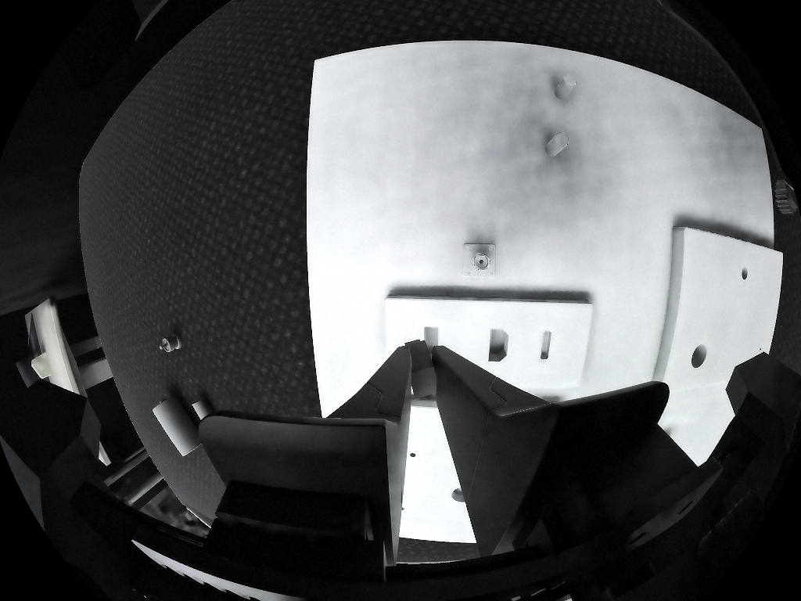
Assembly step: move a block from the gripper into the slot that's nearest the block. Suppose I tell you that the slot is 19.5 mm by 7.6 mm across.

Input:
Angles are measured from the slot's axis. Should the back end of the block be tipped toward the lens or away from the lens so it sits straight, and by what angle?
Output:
Away from the lens, 9°
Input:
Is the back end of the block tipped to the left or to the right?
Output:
right
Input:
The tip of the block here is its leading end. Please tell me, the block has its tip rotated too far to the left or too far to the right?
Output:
Too far to the left.
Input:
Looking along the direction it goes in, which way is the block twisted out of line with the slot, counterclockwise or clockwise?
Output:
It's twisted 15° counterclockwise out of line.
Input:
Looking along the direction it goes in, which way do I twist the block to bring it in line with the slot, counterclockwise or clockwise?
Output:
Twist it 15° clockwise.
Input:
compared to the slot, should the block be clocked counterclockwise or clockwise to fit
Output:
clockwise
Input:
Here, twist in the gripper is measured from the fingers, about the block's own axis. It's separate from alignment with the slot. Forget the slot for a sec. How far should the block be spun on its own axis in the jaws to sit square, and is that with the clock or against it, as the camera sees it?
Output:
14 degrees with the clock
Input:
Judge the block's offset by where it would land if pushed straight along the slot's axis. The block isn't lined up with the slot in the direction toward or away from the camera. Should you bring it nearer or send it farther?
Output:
Farther
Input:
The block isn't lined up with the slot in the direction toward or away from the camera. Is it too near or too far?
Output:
Too near
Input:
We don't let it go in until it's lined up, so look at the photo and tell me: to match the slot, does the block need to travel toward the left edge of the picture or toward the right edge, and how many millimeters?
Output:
Toward the right edge, 3.9 mm
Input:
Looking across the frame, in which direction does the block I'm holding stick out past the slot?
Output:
To the left.
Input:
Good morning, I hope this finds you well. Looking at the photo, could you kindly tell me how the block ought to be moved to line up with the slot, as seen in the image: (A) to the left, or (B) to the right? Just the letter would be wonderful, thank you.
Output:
B
